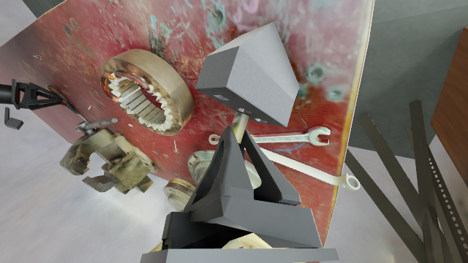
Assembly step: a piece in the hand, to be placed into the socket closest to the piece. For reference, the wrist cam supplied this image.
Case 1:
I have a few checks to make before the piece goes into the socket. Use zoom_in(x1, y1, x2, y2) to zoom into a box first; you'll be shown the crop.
zoom_in(200, 70, 300, 170)
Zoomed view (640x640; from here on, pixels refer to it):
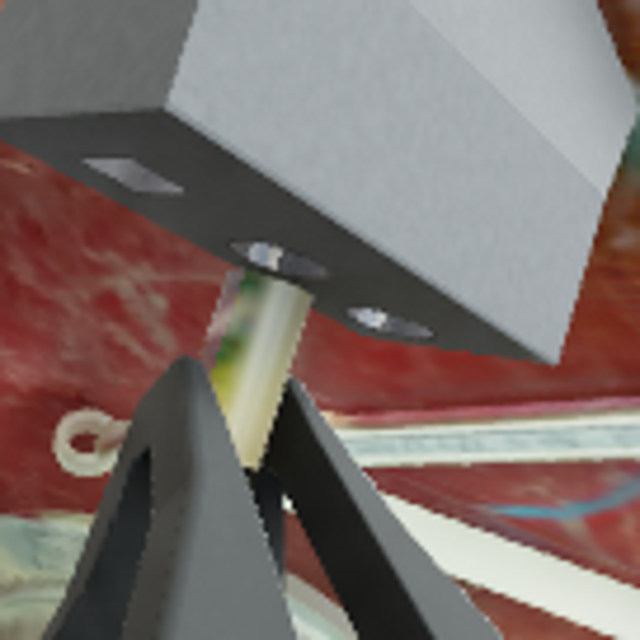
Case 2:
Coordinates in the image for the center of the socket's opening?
(278, 259)
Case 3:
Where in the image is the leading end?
(270, 284)
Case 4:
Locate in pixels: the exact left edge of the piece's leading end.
(227, 271)
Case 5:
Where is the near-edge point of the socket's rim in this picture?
(282, 248)
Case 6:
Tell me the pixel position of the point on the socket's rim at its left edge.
(231, 245)
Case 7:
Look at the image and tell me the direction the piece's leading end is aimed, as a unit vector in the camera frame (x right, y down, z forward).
[0.30, -0.95, 0.06]
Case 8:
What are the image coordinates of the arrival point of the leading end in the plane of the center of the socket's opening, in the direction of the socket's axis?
(274, 270)
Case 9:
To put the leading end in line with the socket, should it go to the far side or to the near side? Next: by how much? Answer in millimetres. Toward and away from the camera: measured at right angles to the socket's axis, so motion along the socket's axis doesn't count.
Unclear from this view: probably between 15.0 mm to the near side and 3.0 mm to the near side. A closer look or another angle would help.
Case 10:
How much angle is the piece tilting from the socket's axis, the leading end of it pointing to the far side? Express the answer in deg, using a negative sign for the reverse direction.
-1
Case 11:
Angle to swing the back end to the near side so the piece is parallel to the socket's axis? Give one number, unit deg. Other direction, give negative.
1
